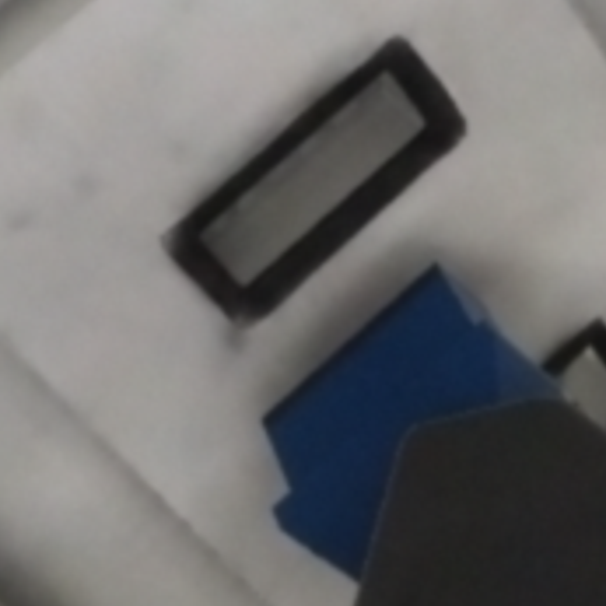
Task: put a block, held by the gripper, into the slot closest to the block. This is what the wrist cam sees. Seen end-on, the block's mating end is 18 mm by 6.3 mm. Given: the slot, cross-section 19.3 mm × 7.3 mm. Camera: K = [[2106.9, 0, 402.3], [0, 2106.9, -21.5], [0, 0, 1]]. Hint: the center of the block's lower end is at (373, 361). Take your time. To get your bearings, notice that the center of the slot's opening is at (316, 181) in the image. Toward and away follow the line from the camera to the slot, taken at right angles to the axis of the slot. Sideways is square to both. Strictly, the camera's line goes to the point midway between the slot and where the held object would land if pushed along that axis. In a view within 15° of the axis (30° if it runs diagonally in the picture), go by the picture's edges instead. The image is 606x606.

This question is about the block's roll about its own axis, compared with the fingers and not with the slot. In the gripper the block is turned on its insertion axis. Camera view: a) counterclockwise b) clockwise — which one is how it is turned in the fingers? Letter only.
a
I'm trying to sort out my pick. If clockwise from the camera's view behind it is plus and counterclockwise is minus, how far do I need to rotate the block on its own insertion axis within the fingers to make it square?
8°
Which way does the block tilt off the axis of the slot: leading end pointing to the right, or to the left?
right
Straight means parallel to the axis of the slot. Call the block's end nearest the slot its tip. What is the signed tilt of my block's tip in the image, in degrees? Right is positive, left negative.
10°
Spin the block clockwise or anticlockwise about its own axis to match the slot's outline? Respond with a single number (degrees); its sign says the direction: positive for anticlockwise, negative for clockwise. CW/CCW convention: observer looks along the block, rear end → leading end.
-9
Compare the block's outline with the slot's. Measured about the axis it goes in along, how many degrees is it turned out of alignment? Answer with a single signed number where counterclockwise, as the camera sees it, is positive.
+9 degrees
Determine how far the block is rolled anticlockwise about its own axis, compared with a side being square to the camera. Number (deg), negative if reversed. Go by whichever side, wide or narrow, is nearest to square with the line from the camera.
19
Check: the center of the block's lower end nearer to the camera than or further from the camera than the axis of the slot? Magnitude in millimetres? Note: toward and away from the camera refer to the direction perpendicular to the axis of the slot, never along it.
10.3 mm further
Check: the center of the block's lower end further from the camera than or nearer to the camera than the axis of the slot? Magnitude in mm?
10.3 mm further
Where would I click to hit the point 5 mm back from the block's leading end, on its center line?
(393, 401)
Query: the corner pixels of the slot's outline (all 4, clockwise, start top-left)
(195, 236), (387, 67), (432, 129), (246, 294)
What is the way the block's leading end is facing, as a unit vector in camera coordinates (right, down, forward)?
[-0.31, -0.44, 0.84]
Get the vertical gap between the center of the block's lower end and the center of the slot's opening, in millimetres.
7.5
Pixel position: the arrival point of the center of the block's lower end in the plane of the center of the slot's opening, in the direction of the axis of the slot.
(330, 315)
